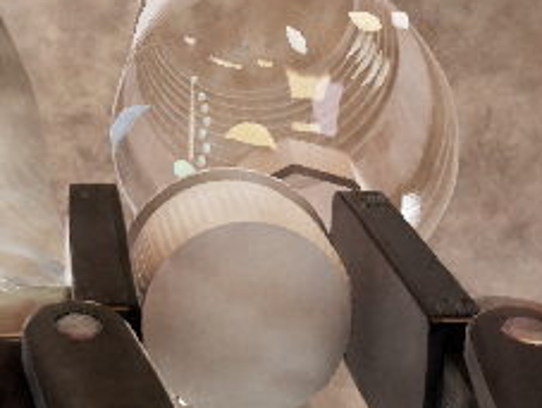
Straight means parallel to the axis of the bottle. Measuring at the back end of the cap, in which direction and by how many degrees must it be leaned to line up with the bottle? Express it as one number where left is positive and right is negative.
+8.7°
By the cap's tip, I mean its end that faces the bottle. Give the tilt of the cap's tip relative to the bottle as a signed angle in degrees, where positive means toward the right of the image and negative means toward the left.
-8.7°
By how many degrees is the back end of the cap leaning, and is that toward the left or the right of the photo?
8.7°, toward the right.
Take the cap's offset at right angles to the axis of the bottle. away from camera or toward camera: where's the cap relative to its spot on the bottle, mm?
toward camera, 2.5 mm
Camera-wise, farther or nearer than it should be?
Nearer
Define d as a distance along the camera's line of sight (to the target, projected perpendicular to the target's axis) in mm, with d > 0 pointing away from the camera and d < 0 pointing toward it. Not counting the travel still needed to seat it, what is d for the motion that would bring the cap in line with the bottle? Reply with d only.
2.5
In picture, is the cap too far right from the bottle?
No
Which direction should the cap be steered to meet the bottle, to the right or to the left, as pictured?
It should be steered to the right.
